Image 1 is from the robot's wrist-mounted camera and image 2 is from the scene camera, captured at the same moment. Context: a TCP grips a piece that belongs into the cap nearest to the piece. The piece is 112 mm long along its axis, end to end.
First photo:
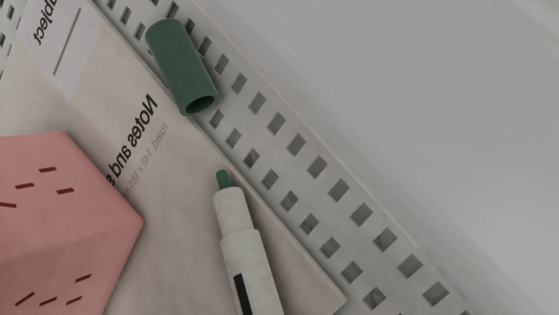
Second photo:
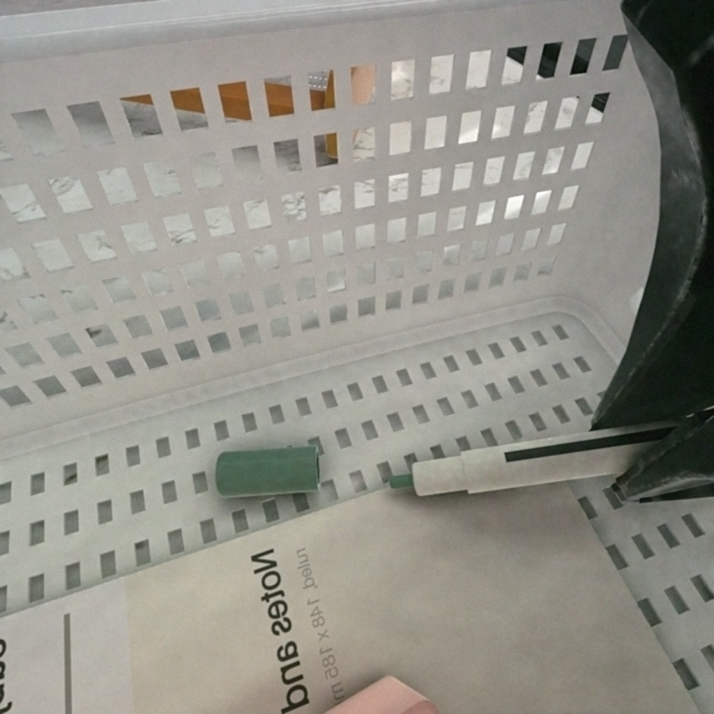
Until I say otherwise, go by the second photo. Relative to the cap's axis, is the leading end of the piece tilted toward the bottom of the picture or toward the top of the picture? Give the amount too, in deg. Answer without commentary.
4 degrees down
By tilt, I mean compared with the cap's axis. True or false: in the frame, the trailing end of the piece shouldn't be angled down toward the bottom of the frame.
False
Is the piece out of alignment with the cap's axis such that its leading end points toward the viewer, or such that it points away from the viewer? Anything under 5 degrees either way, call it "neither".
Away
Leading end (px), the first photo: (220, 170)
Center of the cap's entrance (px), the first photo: (200, 104)
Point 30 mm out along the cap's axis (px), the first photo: (240, 186)
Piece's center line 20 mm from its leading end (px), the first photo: (237, 227)
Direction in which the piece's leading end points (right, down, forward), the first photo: [-0.30, -0.86, 0.42]
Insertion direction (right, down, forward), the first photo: [-0.45, -0.86, 0.22]
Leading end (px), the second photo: (388, 483)
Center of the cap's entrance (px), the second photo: (317, 467)
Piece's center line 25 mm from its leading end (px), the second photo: (470, 471)
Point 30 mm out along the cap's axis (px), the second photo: (414, 460)
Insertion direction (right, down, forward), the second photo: [-1.00, 0.06, -0.03]
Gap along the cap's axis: 22 mm
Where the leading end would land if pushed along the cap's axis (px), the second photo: (318, 488)
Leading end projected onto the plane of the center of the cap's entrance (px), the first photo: (193, 114)
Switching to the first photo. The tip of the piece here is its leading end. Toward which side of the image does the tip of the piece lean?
Right
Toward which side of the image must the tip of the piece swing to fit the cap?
Left
